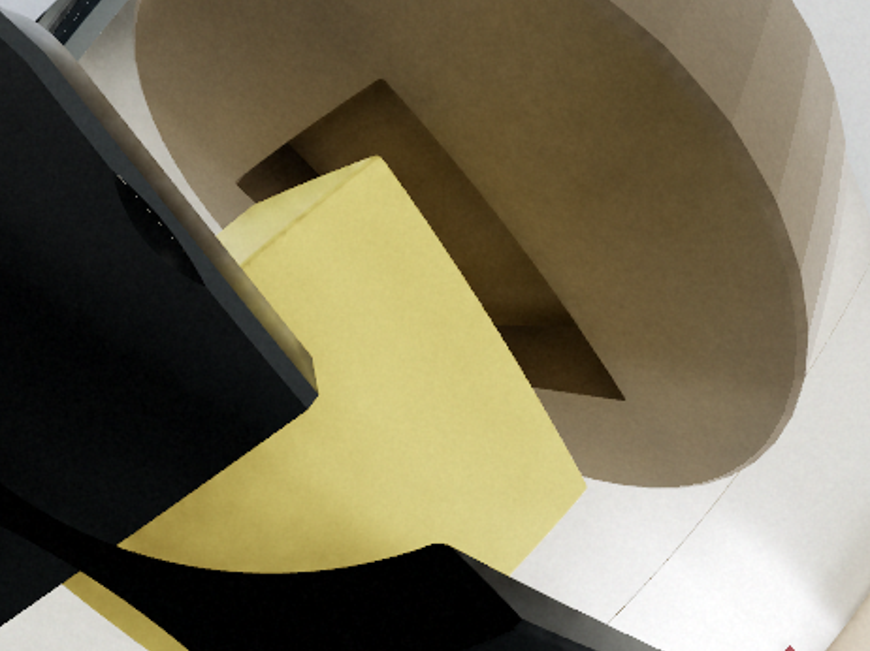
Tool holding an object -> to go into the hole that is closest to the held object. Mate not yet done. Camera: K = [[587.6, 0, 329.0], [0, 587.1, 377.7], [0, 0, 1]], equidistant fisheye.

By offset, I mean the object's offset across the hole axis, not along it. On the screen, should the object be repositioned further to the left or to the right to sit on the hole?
It should be repositioned further to the left.

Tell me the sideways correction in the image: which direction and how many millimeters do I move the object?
Left, 4.8 mm

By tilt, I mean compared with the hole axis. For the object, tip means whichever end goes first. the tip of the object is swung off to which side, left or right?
right

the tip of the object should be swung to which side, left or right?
left

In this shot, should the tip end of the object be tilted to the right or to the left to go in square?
It should be tilted to the left.

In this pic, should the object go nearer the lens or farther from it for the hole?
Nearer

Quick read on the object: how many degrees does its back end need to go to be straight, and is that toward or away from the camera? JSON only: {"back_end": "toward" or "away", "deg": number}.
{"back_end": "toward", "deg": 3}

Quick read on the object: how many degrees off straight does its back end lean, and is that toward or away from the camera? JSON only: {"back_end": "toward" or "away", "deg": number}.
{"back_end": "away", "deg": 3}

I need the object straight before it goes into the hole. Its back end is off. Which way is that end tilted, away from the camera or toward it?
Away from the camera.
